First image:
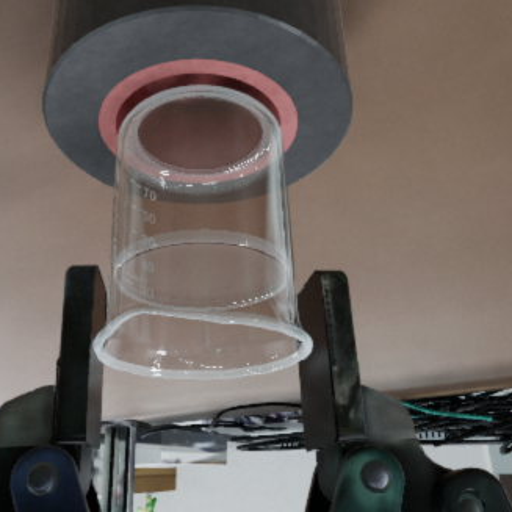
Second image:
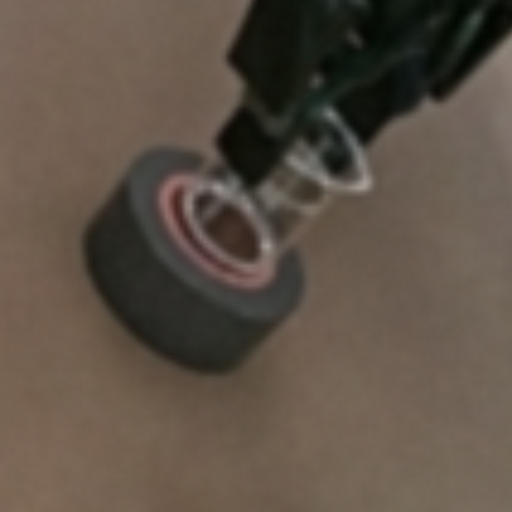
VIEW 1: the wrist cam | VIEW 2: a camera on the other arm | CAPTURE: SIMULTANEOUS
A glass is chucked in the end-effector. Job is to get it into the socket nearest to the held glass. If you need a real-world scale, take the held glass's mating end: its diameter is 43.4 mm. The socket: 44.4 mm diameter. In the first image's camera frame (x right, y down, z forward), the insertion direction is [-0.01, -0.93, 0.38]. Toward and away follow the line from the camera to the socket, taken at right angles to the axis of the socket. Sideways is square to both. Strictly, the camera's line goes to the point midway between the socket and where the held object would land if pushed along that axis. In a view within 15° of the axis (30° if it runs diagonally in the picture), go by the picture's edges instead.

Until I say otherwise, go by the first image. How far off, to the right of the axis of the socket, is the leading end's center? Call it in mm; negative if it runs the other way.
0.5
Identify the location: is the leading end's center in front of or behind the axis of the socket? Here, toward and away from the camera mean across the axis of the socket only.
In front
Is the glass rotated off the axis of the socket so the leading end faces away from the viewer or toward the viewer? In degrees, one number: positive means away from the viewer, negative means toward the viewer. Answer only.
1.2
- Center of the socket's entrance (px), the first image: [198, 131]
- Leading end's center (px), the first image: [200, 134]
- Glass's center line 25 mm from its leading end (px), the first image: [201, 216]
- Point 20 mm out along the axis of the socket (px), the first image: [198, 195]
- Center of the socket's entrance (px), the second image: [219, 229]
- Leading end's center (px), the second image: [224, 229]
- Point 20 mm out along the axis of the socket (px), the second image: [245, 196]
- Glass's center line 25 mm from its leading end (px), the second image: [259, 190]
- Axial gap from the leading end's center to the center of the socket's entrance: 2.3 mm
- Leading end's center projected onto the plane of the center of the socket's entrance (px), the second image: [221, 233]
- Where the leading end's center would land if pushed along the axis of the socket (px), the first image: [200, 126]
